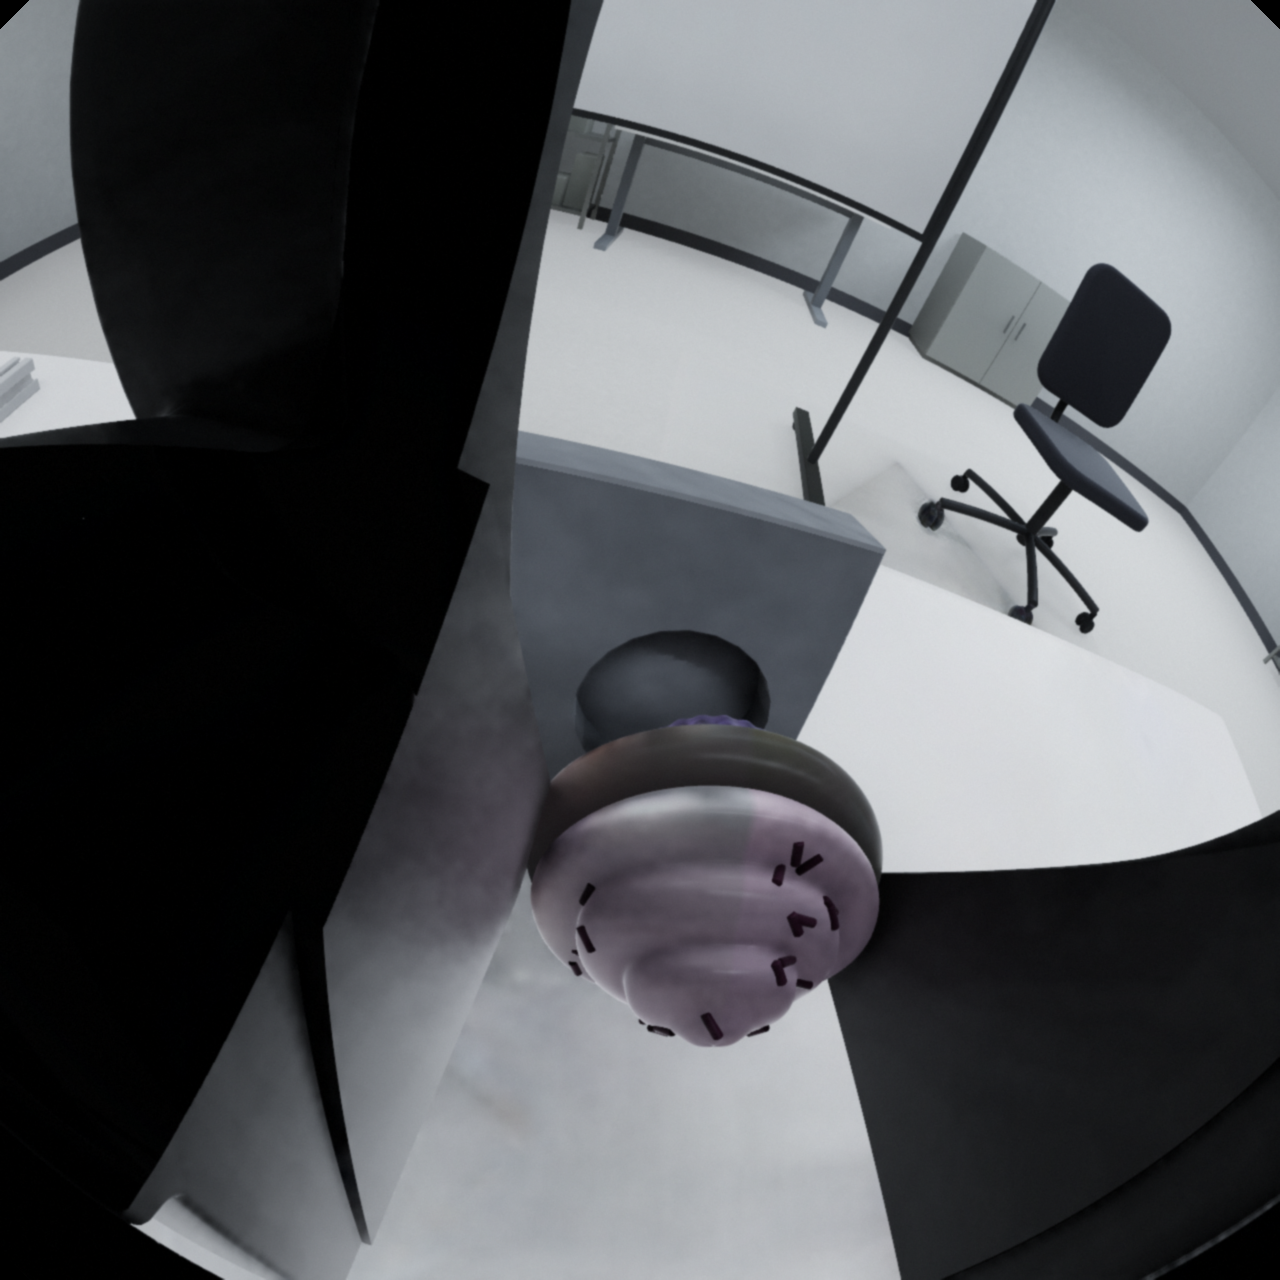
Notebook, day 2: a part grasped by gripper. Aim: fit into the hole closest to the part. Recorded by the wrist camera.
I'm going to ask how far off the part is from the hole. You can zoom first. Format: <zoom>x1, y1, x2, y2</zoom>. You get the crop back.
<zoom>380, 370, 1090, 1080</zoom>
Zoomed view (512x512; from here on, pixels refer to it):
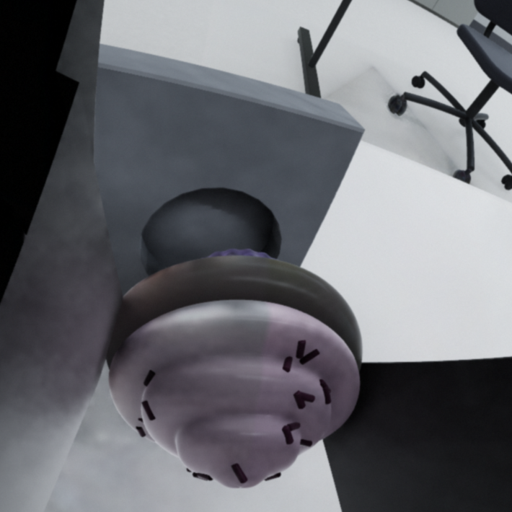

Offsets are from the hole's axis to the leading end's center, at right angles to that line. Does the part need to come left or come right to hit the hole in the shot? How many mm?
Left, 4.8 mm

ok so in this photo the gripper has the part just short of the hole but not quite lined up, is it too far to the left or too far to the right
too far to the right

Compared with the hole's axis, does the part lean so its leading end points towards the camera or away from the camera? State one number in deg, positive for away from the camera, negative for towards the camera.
7
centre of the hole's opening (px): x=211, y=249
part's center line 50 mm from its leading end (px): x=240, y=472
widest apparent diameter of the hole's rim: 143 px
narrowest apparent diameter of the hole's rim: 112 px
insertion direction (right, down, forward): [-0.05, -0.52, 0.85]
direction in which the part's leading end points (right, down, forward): [0.07, -0.43, 0.90]
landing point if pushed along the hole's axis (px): x=227, y=247
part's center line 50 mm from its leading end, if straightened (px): x=271, y=482
